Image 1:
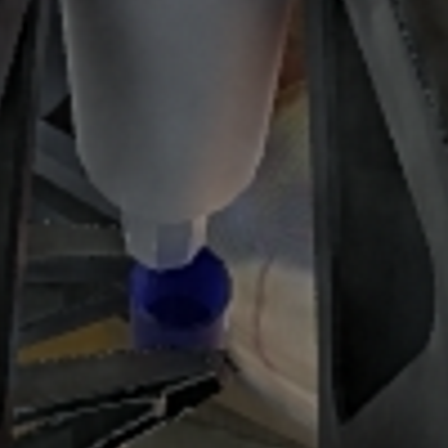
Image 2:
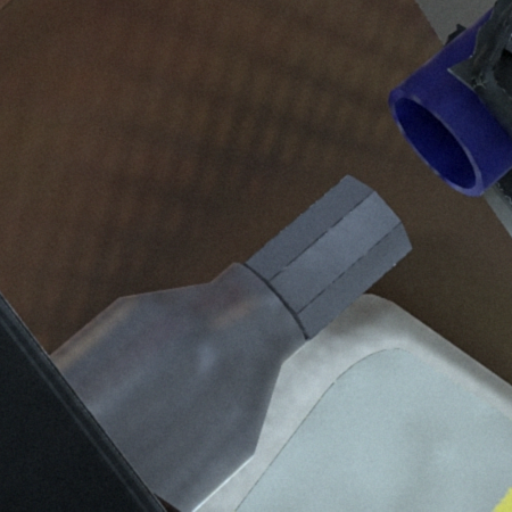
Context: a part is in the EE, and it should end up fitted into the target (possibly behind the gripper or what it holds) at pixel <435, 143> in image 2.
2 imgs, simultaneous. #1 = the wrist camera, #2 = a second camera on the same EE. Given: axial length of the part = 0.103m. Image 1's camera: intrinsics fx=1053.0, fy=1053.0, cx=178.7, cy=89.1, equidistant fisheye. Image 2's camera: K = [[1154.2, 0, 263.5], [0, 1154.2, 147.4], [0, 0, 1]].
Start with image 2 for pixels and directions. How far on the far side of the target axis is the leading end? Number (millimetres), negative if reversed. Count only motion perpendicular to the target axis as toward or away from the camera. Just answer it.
5
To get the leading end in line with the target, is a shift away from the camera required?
No
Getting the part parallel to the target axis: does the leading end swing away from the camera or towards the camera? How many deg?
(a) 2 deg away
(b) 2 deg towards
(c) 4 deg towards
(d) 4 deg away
c
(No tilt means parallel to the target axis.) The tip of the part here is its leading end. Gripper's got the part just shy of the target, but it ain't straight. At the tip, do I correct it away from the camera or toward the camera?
Toward
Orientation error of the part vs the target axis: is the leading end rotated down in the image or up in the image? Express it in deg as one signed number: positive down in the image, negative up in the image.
-1
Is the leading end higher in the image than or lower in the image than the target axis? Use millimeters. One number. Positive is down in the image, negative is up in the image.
2
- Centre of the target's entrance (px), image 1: (180, 286)
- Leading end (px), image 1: (163, 233)
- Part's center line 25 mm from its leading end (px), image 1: (166, 162)
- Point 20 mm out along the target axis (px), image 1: (185, 230)
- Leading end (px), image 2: (375, 215)
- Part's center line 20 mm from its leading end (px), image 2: (263, 312)
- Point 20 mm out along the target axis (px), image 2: (319, 238)
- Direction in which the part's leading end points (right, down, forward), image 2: [0.74, -0.61, 0.28]
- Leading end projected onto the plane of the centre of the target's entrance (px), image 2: (437, 163)
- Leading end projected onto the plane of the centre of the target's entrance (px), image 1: (162, 263)
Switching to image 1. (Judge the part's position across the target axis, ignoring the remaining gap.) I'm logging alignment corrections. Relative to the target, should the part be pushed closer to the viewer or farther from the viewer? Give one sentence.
It should be pushed closer to the viewer.
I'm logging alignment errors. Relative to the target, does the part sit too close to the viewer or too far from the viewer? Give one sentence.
It sits too far from the viewer.
